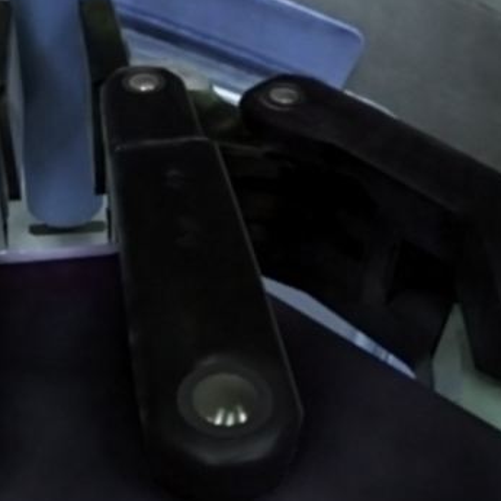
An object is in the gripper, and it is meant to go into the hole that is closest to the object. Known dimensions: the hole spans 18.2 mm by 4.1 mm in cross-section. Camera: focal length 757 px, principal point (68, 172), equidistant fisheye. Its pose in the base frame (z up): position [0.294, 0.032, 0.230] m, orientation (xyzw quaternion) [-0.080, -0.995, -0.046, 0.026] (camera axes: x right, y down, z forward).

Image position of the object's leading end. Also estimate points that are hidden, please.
(67, 224)
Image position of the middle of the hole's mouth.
(67, 228)
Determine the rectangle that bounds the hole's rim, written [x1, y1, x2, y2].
[28, 219, 106, 236]
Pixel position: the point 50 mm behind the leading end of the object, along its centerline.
(48, 31)
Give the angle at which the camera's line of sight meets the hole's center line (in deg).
47°
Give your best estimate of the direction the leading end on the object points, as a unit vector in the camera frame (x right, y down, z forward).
[0.07, 0.78, 0.62]
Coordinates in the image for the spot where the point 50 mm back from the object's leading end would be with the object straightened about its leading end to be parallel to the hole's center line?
(63, 32)
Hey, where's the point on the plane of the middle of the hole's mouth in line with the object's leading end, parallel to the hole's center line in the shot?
(67, 232)
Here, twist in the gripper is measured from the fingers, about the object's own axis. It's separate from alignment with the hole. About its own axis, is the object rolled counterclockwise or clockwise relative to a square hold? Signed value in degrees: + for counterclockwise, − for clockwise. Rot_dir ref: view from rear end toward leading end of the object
0
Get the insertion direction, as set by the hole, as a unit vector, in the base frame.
[0.08, 0.83, -0.56]
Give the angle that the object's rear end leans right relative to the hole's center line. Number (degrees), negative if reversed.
-3
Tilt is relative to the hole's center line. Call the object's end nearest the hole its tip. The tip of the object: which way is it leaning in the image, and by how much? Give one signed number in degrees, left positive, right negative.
-3°
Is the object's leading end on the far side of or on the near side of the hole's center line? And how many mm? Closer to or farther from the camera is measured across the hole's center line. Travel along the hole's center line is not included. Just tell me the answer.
near side, 1.6 mm
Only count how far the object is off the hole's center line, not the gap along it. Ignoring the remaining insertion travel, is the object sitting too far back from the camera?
No.
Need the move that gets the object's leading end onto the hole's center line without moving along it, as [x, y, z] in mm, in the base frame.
[-0.2, -0.9, -1.3]
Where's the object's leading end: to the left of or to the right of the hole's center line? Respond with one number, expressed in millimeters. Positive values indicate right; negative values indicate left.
0.0
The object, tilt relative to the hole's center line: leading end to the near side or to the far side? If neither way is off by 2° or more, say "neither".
neither
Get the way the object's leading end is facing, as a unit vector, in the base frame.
[0.03, 0.84, -0.54]
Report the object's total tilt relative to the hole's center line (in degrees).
3°
